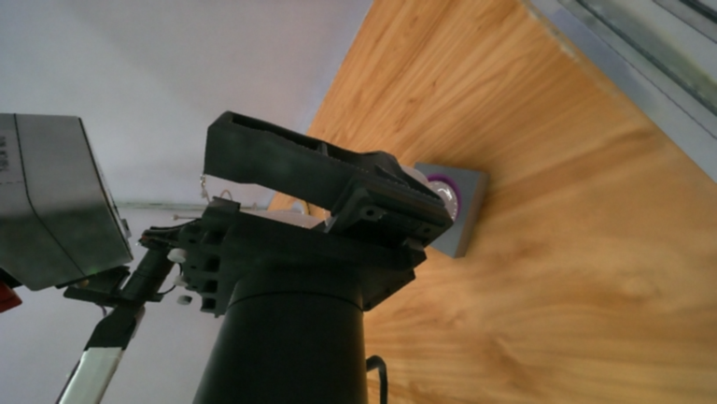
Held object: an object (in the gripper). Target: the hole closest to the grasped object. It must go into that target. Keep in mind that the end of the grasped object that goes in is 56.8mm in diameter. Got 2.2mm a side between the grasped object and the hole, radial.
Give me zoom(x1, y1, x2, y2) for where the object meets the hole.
zoom(390, 140, 510, 260)
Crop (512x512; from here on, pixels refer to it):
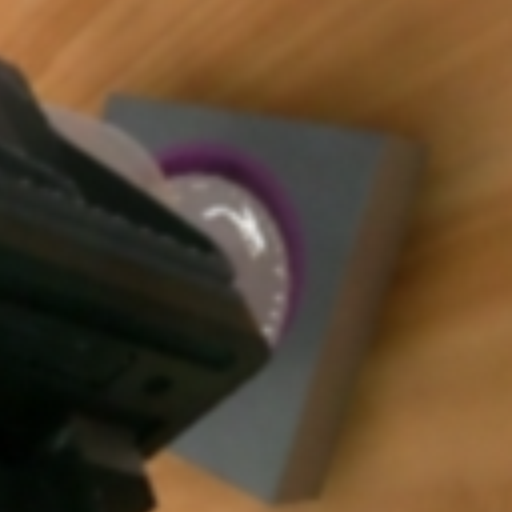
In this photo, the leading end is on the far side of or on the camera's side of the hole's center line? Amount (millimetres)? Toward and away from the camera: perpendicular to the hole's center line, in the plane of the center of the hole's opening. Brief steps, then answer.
Leading end at (186, 288), hole at (184, 266)
Gap along the axis ≈ 15.2 mm
Pushed straight in, it lands at (222, 291)
Its miss has a component of 40.4 px towards the camera
Scale that way ≈ 3.29 px/mm
Offset = 40.4 / 3.29 = 12.3 mm
Answer: 12.3 mm to the camera's side
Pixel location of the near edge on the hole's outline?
(292, 273)
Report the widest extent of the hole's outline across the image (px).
227
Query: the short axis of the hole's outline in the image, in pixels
194
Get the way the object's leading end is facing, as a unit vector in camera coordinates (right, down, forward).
[0.84, 0.11, 0.54]
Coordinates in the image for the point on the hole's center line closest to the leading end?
(148, 263)
